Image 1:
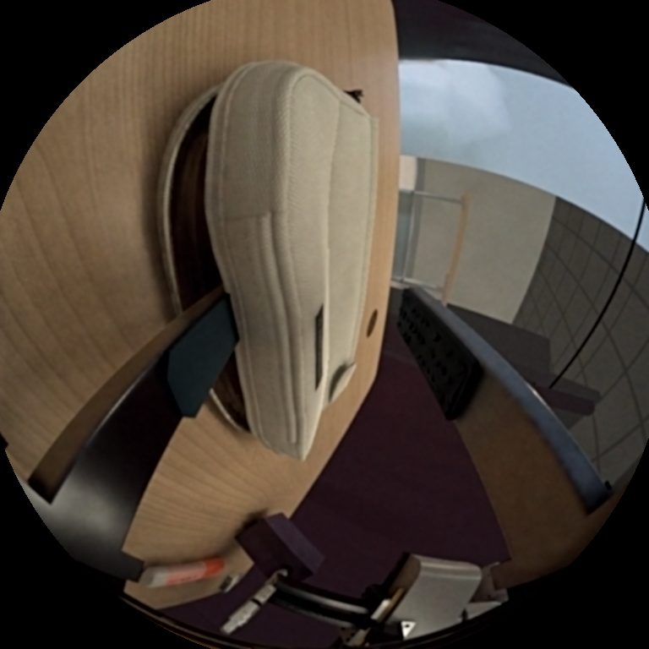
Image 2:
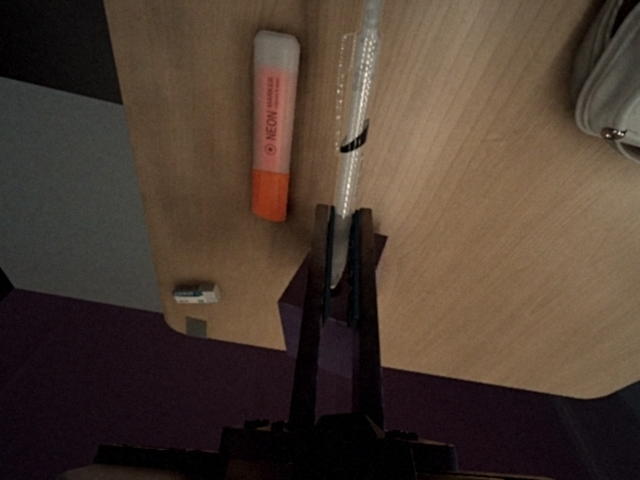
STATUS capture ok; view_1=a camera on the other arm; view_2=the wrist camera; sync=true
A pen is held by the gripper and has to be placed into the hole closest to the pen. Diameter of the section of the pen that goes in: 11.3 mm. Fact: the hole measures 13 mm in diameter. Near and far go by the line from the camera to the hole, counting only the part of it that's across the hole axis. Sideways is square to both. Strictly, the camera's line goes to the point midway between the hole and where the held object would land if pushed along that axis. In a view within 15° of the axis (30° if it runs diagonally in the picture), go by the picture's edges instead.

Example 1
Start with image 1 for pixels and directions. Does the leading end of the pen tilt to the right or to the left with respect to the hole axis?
Left
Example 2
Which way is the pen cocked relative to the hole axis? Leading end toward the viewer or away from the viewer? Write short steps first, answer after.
Leading end at [285, 570]
50 mm back along its center line: [272, 584]
If it were straight, that would be at [267, 586]
The difference has a component of 3.8 px toward the viewer
At about 0.83 px/mm, that's 3.8 / 0.83 = 4.6 mm
Its tail end leans asin(4.6 / 50) = 5° that way, so its leading end points away from the viewer
=> Away
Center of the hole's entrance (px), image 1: [286, 569]
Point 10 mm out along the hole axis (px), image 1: [283, 572]
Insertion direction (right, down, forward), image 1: [0.17, 0.59, 0.79]
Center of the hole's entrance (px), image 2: [332, 288]
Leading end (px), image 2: [332, 286]
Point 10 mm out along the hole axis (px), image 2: [332, 277]
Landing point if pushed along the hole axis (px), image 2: [332, 288]
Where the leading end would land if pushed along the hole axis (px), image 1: [285, 569]
